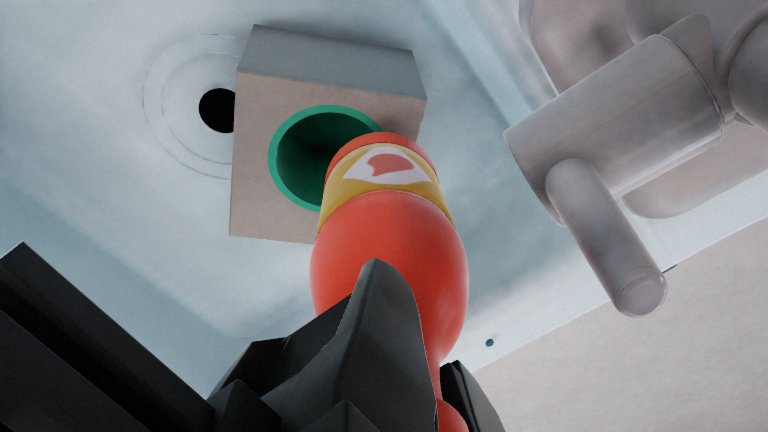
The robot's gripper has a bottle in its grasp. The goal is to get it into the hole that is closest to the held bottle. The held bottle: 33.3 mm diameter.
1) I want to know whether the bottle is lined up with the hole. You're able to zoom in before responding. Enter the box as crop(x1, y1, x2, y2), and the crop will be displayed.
crop(150, 0, 520, 370)
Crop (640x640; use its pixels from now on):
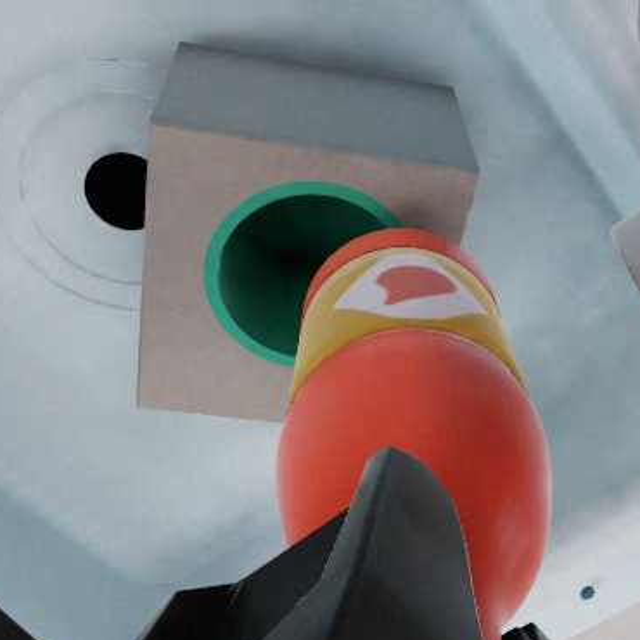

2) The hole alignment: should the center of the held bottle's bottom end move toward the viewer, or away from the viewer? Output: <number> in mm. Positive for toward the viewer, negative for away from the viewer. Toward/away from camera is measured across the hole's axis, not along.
+1.9

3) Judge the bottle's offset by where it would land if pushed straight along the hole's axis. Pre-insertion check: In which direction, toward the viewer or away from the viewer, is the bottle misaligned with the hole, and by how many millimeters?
Away from the viewer, 1.9 mm

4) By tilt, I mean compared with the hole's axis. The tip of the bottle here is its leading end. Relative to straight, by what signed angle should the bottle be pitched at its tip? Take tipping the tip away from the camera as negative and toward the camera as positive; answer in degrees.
+12°

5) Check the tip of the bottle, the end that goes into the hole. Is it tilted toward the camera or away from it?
Away from it
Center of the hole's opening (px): (312, 280)
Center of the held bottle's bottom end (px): (399, 319)
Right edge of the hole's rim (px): (406, 276)
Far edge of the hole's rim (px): (319, 358)
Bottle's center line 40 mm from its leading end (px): (408, 420)
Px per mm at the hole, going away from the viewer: 4.8
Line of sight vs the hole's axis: 30 deg
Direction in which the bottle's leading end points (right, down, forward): [-0.03, -0.39, 0.92]
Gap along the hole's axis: 11.8 mm
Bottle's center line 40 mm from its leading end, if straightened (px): (418, 472)
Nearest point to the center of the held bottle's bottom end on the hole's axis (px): (312, 315)
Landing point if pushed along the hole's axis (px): (395, 285)
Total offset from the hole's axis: 15.0 mm
